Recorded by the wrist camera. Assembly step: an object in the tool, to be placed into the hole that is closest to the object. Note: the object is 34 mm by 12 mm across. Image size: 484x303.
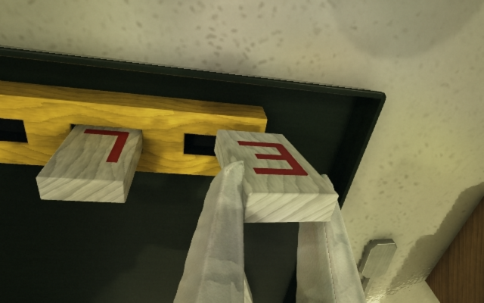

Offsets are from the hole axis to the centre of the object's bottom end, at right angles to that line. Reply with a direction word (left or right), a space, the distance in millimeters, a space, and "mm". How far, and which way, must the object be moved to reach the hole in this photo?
left 17.5 mm
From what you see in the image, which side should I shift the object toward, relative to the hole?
The left
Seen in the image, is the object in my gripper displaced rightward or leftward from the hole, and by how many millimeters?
Rightward, 17.5 mm
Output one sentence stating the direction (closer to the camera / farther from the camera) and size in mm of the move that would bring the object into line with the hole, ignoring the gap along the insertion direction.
Move it 11.1 mm farther from the camera.
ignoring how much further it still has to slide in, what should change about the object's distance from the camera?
make it farther
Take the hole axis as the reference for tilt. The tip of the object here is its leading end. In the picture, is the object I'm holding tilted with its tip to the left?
Yes
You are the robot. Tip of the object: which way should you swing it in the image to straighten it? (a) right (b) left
a
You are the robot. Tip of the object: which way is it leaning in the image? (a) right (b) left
b
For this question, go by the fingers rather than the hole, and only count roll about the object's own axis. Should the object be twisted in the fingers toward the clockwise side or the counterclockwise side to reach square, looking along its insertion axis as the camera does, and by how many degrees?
the clockwise side, 12 degrees
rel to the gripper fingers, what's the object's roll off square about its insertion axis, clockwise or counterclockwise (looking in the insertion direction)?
counterclockwise
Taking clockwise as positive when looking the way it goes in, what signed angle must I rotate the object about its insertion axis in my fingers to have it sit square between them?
12°
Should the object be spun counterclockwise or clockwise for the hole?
Counterclockwise
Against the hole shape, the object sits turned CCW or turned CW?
CW
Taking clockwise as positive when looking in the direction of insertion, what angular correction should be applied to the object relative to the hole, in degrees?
-3°
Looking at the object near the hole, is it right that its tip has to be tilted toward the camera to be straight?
Yes
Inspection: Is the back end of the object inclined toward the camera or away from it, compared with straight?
The back end is inclined 4° toward the camera.
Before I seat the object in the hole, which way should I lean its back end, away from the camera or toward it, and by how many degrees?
Away from the camera, by 4 degrees.
